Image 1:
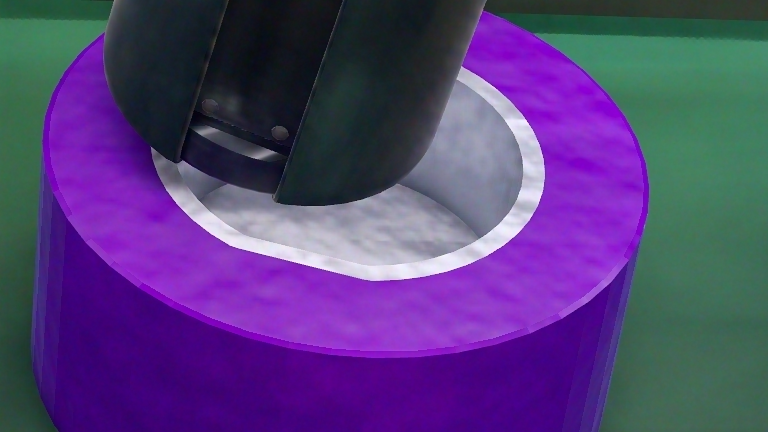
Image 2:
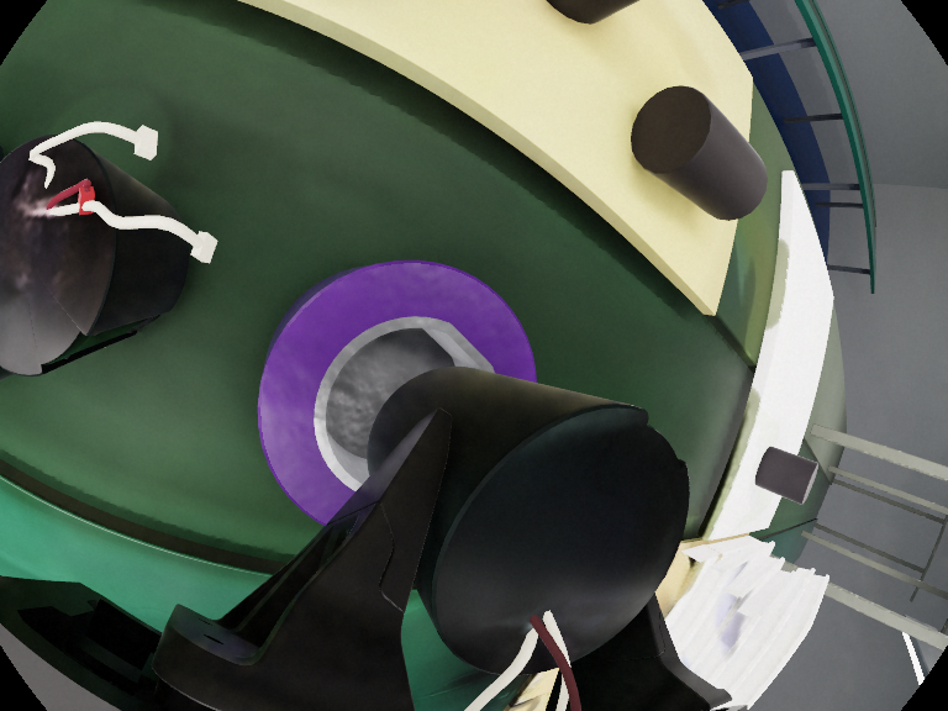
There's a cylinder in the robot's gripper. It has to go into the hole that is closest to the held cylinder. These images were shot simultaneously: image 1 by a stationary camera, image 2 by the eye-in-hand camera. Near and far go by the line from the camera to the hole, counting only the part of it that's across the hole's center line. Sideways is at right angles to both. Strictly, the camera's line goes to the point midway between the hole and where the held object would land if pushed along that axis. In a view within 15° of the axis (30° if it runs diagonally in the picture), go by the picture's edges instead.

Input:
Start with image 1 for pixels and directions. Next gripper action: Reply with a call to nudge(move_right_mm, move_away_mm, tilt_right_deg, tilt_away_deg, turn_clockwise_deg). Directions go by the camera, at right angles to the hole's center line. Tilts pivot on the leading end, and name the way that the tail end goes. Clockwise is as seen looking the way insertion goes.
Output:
nudge(19.6, -5.1, -9, 4, 0)

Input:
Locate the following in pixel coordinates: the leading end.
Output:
(268, 90)

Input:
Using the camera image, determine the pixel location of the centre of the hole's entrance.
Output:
(348, 150)

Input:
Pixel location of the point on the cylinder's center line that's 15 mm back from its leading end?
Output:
(284, 40)

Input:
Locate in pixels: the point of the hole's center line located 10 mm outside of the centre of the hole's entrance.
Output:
(353, 115)

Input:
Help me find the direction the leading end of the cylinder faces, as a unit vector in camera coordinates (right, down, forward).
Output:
[-0.27, 0.70, 0.66]

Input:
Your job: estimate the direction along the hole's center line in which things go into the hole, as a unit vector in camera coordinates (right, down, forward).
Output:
[-0.12, 0.77, 0.63]

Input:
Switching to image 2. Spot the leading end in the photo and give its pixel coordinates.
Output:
(450, 450)

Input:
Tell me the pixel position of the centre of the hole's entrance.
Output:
(413, 416)

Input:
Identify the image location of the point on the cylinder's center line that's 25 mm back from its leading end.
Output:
(471, 467)

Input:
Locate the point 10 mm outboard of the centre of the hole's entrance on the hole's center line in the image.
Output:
(421, 423)

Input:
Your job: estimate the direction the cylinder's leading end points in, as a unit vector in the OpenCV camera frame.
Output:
[-0.38, -0.05, 0.92]

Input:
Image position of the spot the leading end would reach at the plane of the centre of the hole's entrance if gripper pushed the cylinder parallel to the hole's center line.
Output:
(441, 441)

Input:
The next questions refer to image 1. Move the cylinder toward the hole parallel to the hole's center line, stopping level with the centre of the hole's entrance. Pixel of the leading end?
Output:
(263, 126)
